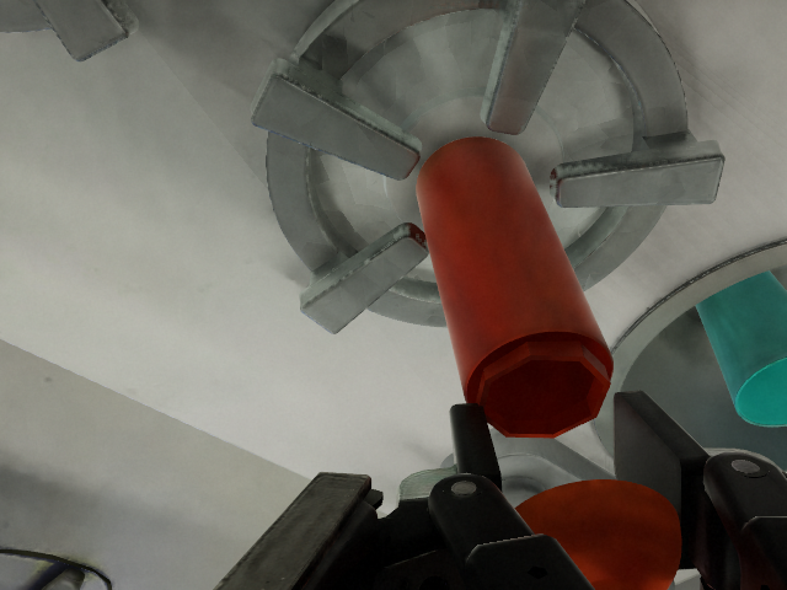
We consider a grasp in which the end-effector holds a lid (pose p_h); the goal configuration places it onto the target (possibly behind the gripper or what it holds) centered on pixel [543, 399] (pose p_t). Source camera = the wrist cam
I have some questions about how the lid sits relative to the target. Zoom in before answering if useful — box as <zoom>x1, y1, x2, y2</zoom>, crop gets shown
<zoom>350, 160, 780, 590</zoom>
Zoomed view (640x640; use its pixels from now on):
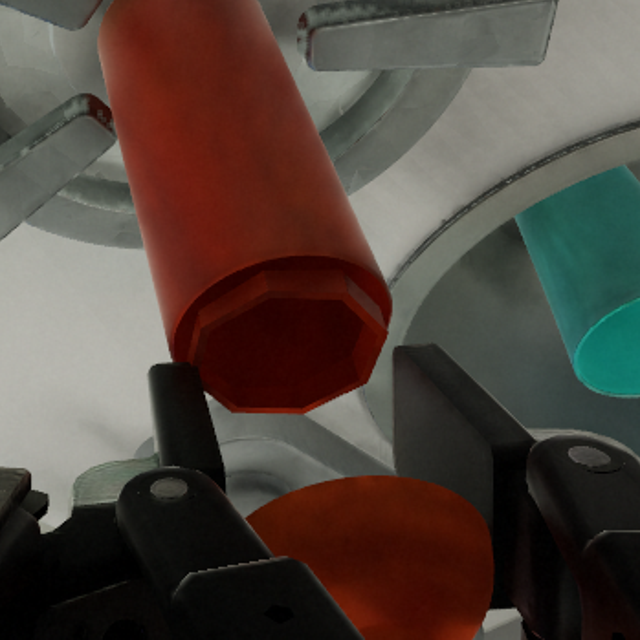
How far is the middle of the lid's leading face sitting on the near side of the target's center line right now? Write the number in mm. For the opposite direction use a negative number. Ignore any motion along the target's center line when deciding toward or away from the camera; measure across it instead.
-2.9
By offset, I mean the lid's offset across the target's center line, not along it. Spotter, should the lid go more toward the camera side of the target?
Yes
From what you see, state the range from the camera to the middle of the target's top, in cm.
16.0 cm
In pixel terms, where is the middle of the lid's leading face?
[347, 564]
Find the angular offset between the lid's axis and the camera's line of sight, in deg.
56°
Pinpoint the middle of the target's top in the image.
[287, 356]
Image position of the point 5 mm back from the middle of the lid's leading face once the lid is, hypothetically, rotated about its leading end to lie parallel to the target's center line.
[357, 601]
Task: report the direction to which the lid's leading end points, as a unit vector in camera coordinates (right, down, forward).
[-0.01, -0.57, 0.82]
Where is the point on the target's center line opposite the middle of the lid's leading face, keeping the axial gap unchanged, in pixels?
[336, 554]
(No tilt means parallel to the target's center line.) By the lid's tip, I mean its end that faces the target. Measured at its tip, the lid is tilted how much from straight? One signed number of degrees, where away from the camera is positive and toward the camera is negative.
+7°
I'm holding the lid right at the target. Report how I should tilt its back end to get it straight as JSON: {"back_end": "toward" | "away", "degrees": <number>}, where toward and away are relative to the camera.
{"back_end": "away", "degrees": 7}
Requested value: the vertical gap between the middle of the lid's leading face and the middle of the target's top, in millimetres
32.1 mm
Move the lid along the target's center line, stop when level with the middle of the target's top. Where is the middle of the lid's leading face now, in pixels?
[297, 366]
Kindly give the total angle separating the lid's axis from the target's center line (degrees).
7°
